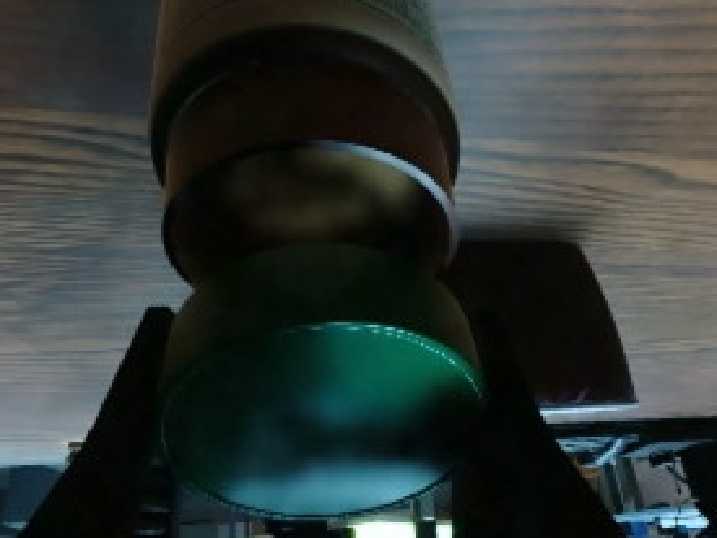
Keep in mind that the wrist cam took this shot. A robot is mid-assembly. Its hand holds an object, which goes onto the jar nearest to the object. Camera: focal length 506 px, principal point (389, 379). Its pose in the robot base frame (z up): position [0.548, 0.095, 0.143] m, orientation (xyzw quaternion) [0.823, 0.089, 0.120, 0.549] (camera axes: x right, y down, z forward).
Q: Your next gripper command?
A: Tilt the object's rear end 20.0 degrees away from the camera, pivoting on its leading end. Move the object 18.6 mm toward the camera. Then push it straight on.
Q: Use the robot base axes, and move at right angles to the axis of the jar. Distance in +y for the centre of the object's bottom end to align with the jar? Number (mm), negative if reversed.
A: 18.2
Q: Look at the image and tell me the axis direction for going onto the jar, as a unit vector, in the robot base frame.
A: [0.00, 0.00, -1.00]
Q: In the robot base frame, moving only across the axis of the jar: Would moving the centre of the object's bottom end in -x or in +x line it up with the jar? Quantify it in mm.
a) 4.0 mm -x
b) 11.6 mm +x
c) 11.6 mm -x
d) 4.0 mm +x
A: a
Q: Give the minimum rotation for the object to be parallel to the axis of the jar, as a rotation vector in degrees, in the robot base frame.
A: [20, 4, 0]
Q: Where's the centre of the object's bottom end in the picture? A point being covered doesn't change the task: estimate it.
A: (326, 370)
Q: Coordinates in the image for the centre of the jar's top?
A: (317, 255)
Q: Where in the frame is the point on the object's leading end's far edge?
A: (330, 453)
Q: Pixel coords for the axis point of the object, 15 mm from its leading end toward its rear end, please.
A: (328, 423)
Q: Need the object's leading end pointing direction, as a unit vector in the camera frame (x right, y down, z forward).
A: [-0.12, -0.74, 0.66]
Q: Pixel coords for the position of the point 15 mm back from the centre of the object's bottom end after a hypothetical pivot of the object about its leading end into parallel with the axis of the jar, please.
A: (329, 434)
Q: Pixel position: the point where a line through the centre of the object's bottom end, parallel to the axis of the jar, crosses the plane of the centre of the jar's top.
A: (322, 302)
